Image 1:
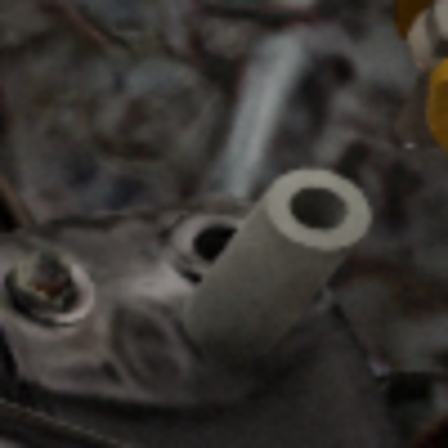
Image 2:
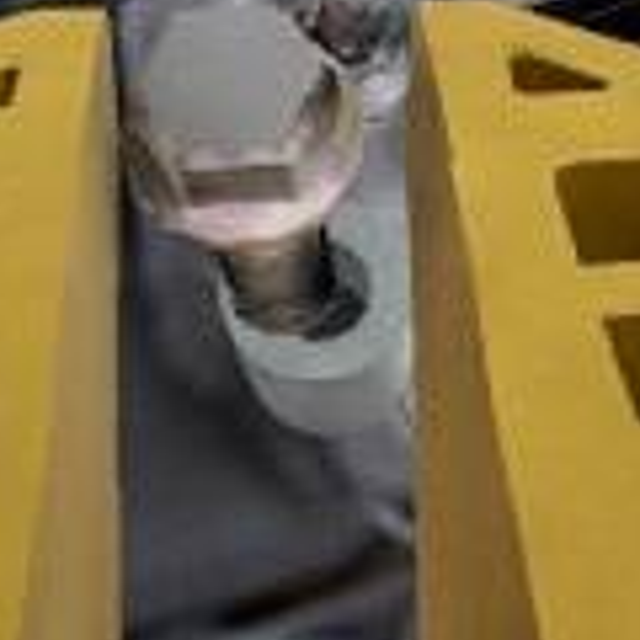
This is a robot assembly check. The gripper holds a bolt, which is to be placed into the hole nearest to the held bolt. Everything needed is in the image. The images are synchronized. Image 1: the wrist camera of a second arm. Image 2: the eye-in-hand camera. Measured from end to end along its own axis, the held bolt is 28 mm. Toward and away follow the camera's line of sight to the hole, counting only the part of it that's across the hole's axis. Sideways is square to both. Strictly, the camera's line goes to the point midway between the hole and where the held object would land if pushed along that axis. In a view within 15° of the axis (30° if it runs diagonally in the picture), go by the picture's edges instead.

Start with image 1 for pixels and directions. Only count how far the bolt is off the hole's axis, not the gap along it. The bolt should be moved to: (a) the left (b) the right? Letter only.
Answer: a
